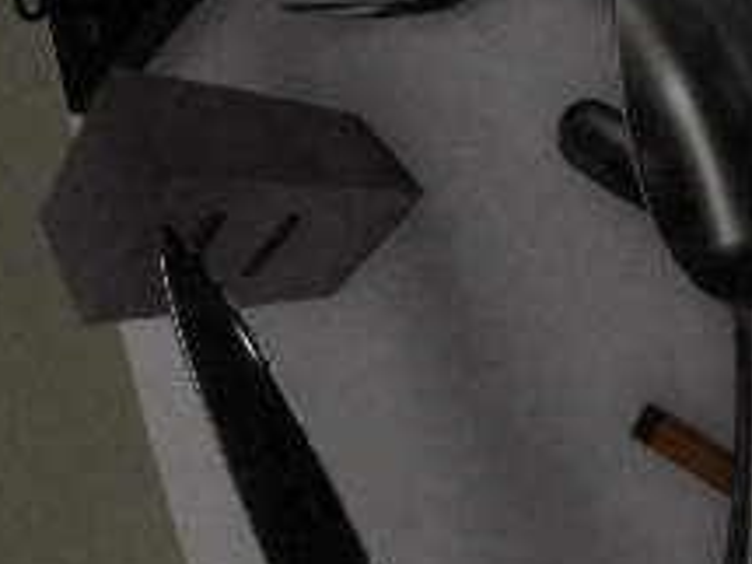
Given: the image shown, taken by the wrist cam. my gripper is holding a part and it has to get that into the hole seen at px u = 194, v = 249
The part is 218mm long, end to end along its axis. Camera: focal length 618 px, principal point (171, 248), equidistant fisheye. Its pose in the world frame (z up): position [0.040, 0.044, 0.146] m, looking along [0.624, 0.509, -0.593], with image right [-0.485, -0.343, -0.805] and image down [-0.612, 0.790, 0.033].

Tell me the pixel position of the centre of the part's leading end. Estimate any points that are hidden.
(161, 230)

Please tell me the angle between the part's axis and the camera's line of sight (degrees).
53.2°

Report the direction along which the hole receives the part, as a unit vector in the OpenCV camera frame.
[-0.41, -0.75, 0.52]

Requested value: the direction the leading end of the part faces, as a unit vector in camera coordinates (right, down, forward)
[-0.35, -0.74, 0.57]

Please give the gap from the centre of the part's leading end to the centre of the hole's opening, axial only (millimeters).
5.2 mm

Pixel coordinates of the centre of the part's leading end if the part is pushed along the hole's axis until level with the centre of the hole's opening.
(149, 208)

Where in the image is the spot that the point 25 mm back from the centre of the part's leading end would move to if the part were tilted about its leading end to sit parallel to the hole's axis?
(228, 351)

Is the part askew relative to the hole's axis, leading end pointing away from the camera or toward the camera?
away

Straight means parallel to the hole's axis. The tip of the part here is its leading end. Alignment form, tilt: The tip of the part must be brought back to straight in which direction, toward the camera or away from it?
The tip must be brought back 3.9° toward the camera.

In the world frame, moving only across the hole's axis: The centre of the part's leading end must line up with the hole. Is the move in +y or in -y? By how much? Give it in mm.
+y, 11.4 mm

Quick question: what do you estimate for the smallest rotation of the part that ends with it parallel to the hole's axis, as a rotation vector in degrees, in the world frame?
[-1, -5, -1]

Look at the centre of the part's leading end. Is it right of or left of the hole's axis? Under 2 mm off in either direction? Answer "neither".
left

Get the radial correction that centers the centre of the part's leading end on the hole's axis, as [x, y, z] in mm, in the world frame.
[2.2, 11.4, -16.8]

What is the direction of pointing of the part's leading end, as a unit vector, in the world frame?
[0.98, -0.18, -0.08]

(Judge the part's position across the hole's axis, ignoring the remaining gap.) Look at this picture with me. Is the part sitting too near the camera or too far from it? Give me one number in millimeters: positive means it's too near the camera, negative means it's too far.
+20.1 mm

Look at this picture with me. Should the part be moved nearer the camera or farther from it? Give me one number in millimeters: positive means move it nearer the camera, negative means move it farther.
-20.1 mm

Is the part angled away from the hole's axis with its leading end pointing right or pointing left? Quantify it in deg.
right, 2.7°

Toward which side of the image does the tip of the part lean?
Right
